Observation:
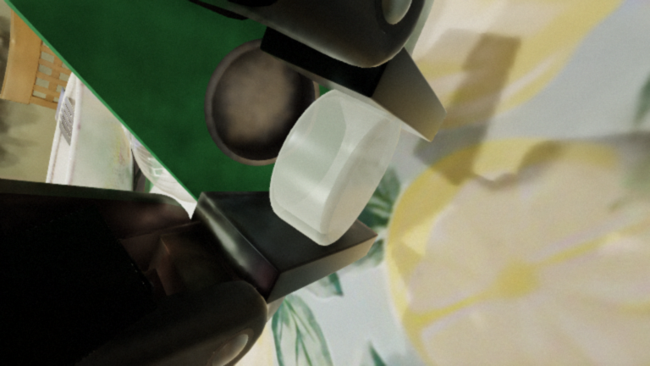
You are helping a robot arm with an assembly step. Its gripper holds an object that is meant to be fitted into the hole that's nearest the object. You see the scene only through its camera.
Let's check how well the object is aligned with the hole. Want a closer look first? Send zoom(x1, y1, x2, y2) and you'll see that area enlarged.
zoom(100, 0, 430, 330)
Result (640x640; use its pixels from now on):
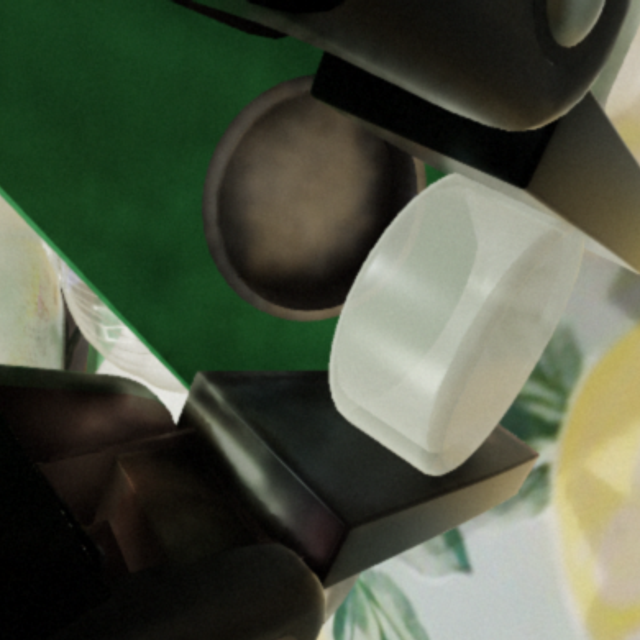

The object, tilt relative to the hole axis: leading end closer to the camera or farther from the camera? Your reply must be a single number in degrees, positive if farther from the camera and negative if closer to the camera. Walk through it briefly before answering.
If it were straight, the object would be seen about 45° from end-on
It's seen about 67° from end-on
Its back end leans 67 - 45 = 22° farther from the camera, so its leading end points closer to the camera
So: -22

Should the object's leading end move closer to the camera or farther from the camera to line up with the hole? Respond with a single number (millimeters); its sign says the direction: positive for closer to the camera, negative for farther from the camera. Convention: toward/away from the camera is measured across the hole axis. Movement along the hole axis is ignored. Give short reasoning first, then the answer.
Leading end at [416, 300], hole at [328, 210]
Gap along the axis ≈ 27.6 mm
Pushed straight in, it lands at [297, 219]
Its miss has a component of 22.7 px closer to the camera
Scale that way ≈ 6.49 px/mm
Offset = 22.7 / 6.49 = 3.5 mm
So: -3.5

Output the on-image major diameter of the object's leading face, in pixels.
279

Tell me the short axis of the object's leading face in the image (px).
113

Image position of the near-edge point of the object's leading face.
[356, 262]

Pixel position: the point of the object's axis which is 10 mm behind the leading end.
[498, 346]

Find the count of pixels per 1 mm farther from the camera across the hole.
6.3

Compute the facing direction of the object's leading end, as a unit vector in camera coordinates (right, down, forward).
[-0.82, -0.48, 0.32]

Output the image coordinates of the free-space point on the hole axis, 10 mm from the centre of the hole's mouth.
[366, 233]

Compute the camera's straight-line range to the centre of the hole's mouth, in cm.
7.9 cm
